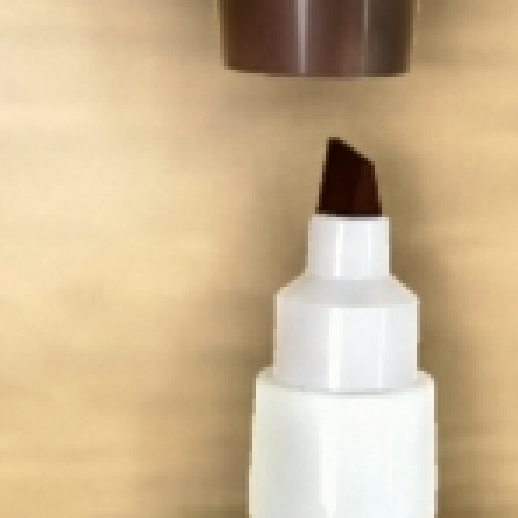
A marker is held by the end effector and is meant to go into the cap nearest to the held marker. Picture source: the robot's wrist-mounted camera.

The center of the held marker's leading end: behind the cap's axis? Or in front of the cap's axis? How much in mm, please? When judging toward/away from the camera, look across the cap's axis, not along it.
Unclear from this view: probably between 8 mm in front and 7 mm behind. A closer look or another angle would help.

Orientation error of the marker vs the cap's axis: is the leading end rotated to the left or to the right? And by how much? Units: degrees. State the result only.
0°
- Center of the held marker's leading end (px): (346, 137)
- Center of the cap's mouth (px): (317, 70)
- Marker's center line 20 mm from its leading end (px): (341, 368)
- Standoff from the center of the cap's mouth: 6 mm
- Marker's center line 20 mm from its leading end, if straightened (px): (343, 362)
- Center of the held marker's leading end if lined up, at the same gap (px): (316, 141)
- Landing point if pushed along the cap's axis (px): (348, 68)
